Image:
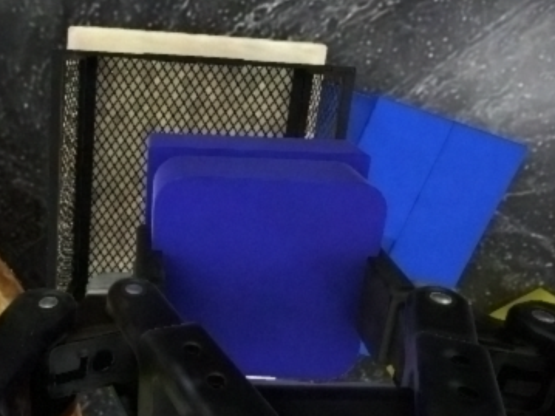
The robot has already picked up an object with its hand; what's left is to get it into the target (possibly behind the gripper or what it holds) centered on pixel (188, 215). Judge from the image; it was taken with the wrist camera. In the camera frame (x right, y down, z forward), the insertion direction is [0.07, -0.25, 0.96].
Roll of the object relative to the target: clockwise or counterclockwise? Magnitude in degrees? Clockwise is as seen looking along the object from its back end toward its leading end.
counterclockwise, 1.3 degrees
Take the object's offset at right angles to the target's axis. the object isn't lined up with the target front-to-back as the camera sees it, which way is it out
back, away from the camera
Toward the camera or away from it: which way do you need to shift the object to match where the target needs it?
Toward
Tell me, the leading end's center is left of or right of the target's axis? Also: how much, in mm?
right, 15.9 mm
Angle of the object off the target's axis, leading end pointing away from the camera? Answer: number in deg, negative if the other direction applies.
-6.0
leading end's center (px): (239, 229)
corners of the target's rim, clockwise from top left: (61, 53), (346, 70), (301, 361), (53, 339)
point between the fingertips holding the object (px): (246, 251)
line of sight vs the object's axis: 24.4 degrees
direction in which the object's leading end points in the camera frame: [0.03, -0.35, 0.94]
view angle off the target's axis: 15.9 degrees
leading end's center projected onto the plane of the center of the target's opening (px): (236, 221)
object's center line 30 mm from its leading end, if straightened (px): (251, 260)
